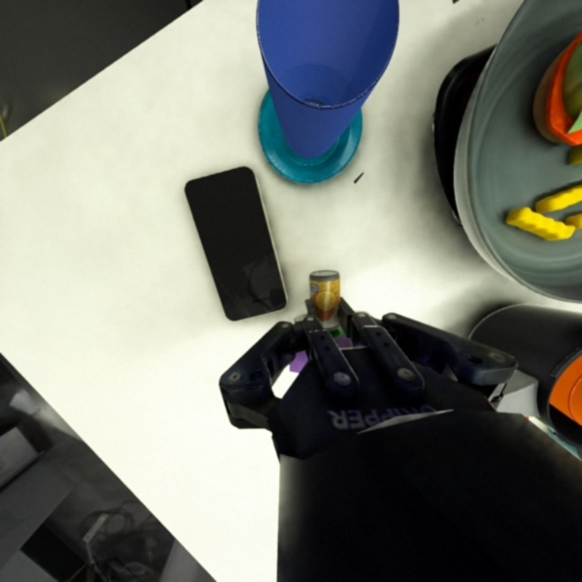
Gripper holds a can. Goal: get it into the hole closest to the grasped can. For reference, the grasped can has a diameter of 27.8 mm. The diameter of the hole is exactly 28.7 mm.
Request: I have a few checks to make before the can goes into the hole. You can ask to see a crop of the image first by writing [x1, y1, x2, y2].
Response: [270, 260, 380, 370]
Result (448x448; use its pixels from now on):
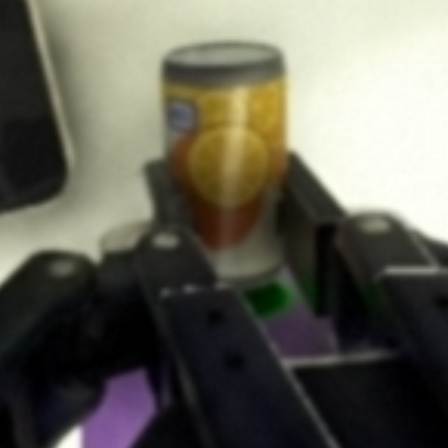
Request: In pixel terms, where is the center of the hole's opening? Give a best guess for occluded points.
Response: (224, 289)
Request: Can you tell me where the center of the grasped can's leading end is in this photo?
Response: (226, 263)
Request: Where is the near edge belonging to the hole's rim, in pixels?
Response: (223, 315)
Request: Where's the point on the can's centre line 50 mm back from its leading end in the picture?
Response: (222, 56)
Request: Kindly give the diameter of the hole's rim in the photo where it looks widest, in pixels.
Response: 122 px
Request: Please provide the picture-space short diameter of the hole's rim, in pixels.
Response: 48 px
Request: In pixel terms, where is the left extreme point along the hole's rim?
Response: (164, 283)
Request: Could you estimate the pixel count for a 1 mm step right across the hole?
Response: 4.3
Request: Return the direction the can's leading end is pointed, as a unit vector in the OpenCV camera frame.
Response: [0.07, 0.96, 0.28]
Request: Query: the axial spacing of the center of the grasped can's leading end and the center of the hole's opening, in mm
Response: 7 mm
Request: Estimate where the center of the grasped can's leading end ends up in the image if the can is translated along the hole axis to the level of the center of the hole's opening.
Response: (225, 289)
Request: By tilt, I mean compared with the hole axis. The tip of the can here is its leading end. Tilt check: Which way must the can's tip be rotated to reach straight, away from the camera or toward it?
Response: The tip must be rotated 7° toward the camera.
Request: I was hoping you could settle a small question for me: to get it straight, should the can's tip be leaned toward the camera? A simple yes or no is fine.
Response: Yes
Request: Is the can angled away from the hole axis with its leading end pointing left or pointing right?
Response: Right
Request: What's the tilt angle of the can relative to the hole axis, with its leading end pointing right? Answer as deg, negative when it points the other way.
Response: 4
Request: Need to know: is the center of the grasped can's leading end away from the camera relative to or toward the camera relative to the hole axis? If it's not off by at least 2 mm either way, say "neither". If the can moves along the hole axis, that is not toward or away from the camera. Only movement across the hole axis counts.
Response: neither
